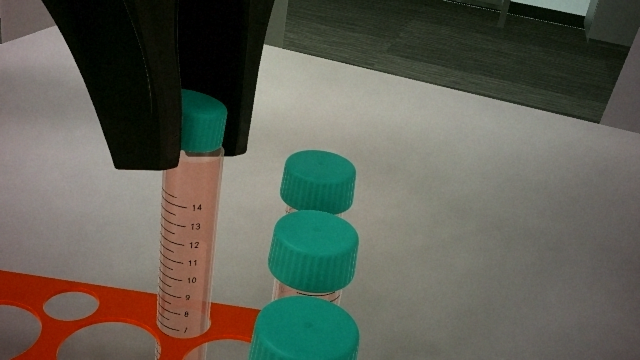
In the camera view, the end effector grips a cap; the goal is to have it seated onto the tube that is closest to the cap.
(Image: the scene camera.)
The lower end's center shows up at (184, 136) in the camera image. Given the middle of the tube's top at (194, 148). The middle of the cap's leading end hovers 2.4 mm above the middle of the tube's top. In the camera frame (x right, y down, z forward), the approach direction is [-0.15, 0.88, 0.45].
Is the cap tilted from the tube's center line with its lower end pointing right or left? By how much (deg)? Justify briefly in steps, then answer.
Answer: Lower end at (184, 136)
10 mm back along its center line: (191, 103)
If it were straight, that would be at (186, 103)
The difference has a component of 4.7 px right
At about 3.7 px/mm, that's 4.7 / 3.7 = 1.3 mm
Its upper end leans asin(1.3 / 10) = 7° that way, so its lower end points left
Answer: Left, 7°
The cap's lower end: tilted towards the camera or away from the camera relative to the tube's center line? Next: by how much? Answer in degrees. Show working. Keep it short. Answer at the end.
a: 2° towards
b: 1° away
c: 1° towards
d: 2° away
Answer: If it were straight, the cap would be seen about 66° from end-on
It's seen about 68° from end-on
Its upper end leans 68 - 66 = 2° away from the camera, so its lower end points towards the camera
Answer: a
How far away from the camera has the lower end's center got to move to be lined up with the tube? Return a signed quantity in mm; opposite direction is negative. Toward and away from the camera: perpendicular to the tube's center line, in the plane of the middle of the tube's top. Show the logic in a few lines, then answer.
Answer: Lower end at (184, 136), tube at (194, 148)
Gap along the axis ≈ 2.4 mm
Pushed straight on, it lands at (184, 143)
Its miss has a component of 4.2 px away from the camera
Scale that way ≈ 1.51 px/mm
Offset = 4.2 / 1.51 = 2.8 mm
Answer: -2.8
